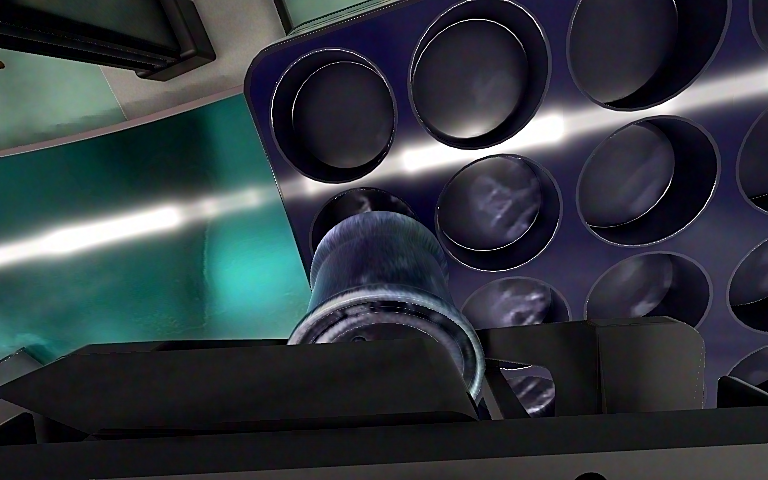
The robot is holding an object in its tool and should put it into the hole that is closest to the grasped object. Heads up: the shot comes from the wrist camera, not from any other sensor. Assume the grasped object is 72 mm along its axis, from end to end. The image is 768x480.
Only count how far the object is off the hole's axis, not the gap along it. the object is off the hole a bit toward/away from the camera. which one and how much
toward, 4 mm

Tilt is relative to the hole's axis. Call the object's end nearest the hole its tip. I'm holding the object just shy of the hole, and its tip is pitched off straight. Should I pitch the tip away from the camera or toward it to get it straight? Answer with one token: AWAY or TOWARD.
AWAY

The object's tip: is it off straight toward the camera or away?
Toward, by 5°.

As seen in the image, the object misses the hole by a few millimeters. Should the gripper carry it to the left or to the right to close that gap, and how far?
To the left, 12 mm

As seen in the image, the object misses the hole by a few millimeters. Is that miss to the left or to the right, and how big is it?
To the right, 12 mm

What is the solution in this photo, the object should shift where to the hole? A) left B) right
A

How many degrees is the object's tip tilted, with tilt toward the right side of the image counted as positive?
-9°
